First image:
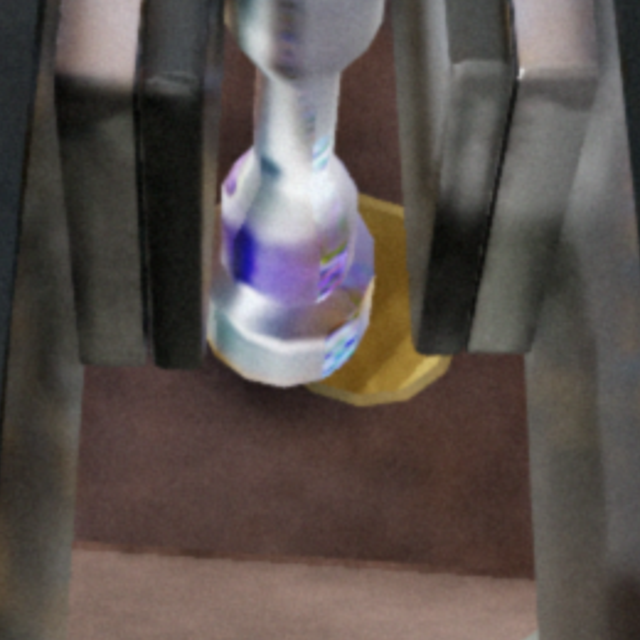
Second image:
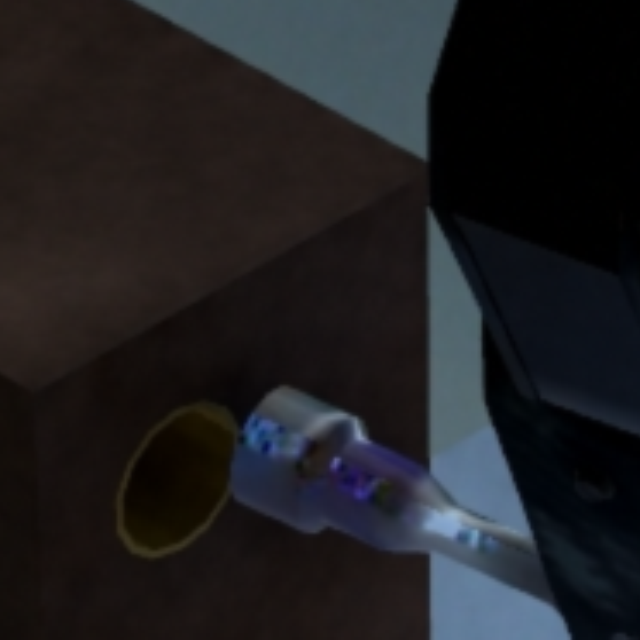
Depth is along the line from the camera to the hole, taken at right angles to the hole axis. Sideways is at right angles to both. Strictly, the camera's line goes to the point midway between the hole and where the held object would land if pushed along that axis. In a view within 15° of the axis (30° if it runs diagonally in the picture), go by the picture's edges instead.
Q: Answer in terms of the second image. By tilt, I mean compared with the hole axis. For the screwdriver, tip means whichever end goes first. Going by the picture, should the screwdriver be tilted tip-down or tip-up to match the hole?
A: tip-up

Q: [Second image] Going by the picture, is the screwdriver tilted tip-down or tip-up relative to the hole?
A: tip-down

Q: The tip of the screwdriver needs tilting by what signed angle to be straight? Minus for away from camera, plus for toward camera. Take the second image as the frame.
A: -12°

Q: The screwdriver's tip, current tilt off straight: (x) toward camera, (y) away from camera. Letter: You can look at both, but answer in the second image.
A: x

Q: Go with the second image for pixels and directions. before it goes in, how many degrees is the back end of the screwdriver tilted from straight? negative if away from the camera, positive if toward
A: -12°

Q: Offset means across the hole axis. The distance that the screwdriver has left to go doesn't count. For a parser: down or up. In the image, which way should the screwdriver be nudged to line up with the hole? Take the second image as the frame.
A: down

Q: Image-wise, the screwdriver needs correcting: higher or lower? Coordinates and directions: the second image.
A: Lower

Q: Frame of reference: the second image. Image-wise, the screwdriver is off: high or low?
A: High

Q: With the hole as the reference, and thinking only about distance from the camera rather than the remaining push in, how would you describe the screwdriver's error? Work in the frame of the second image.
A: Further from the camera than the target
